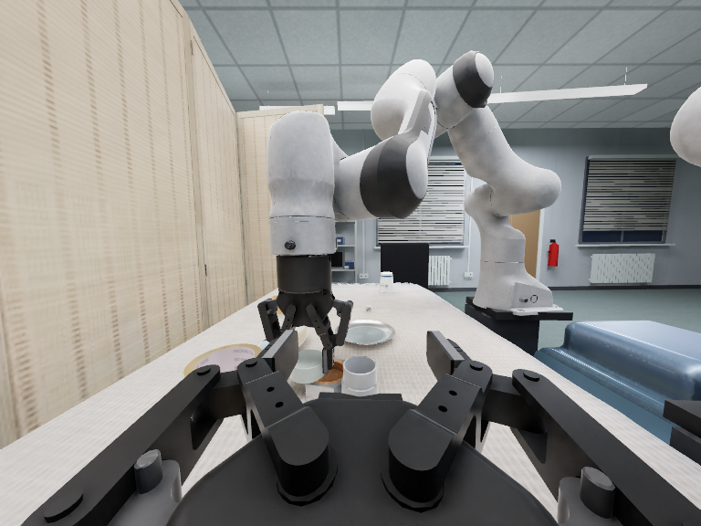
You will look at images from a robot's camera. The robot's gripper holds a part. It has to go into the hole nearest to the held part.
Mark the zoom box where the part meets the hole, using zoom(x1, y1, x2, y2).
zoom(240, 320, 370, 450)
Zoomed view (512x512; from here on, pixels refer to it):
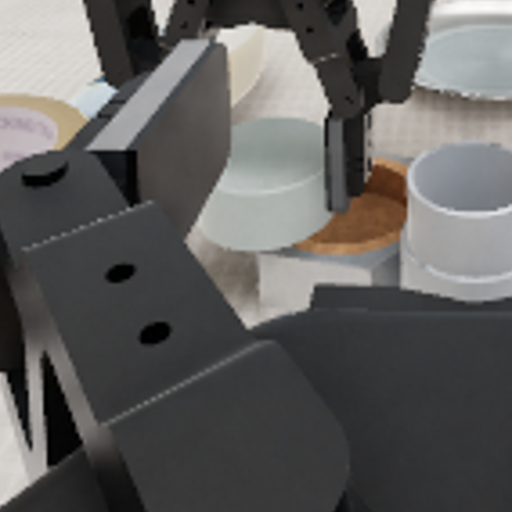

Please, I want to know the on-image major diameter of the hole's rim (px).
138 px

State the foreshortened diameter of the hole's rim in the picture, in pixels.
81 px

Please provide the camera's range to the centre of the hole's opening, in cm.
36.5 cm

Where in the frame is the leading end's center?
(269, 205)

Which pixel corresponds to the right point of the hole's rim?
(416, 192)

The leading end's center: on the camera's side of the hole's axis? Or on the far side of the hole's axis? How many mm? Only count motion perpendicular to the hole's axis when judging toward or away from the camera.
Hard to tell from this view: somewhere between 13 mm to the camera's side and 2 mm to the camera's side. I'd look again from closer, or from another side.

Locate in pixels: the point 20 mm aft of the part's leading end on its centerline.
(267, 156)

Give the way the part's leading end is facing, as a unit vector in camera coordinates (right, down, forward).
[0.01, 0.99, 0.11]

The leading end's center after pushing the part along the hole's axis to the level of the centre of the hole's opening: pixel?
(269, 216)

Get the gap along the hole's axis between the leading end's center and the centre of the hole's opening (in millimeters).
4 mm

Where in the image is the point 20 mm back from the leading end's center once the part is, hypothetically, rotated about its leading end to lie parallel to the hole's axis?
(267, 155)

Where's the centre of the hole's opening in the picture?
(348, 200)

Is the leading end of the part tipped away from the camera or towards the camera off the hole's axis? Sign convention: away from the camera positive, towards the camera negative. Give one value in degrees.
1
